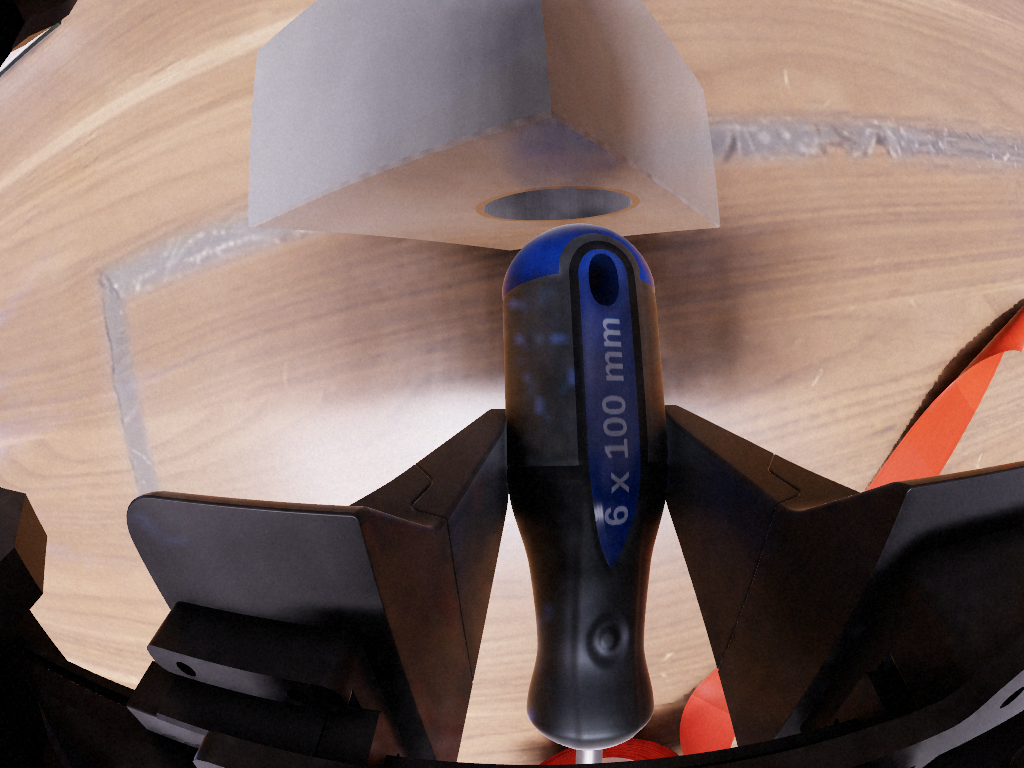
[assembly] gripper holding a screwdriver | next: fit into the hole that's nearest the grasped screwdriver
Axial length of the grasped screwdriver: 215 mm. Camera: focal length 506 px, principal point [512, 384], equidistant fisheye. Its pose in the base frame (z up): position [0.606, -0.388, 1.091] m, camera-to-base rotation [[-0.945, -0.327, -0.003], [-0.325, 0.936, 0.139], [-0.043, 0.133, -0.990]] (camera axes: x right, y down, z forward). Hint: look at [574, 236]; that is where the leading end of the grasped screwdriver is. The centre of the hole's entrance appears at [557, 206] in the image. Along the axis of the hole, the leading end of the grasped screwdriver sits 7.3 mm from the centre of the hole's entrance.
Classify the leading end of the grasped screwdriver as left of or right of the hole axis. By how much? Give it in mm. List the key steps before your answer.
Leading end at [574, 236], hole at [557, 206]
Gap along the axis ≈ 7.3 mm
Pushed straight in, it lands at [572, 205]
Its miss has a component of 14.8 px right
Scale that way ≈ 4.28 px/mm
Offset = 14.8 / 4.28 = 3.5 mm
Final answer: 3.5 mm right

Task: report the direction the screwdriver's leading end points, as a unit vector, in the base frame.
[0.34, -0.89, -0.31]

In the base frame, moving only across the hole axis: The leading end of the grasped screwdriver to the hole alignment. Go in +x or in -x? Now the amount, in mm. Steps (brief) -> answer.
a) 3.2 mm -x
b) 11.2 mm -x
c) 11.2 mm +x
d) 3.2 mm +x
Move right ≈ -3.5 mm, along [-0.92, -0.38, 0.08]
Move away from the camera ≈ -0.4 mm, along [-0.07, -0.03, -1.00]
x: -3.5 × -0.92 + -0.4 × -0.07 = 3.2 mm
Final answer: d

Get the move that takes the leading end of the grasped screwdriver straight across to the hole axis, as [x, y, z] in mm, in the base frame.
[3.2, 1.3, 0.1]

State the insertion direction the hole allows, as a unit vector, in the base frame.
[0.38, -0.93, 0.00]

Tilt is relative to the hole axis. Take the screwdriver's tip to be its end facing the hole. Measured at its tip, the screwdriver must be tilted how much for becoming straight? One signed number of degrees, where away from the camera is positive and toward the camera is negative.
-18°

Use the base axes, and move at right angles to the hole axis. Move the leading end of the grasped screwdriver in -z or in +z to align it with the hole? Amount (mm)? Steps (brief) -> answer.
Move right ≈ -3.5 mm, along [-0.92, -0.38, 0.08]
Move away from the camera ≈ -0.4 mm, along [-0.07, -0.03, -1.00]
z: -3.5 × 0.08 + -0.4 × -1.0 = 0.1 mm
Final answer: 0.1 mm +z

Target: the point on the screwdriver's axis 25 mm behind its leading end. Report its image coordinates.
[581, 339]

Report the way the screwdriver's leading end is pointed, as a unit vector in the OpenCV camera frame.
[-0.02, -0.98, 0.18]

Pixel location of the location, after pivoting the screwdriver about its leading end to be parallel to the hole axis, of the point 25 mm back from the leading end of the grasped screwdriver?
[580, 342]
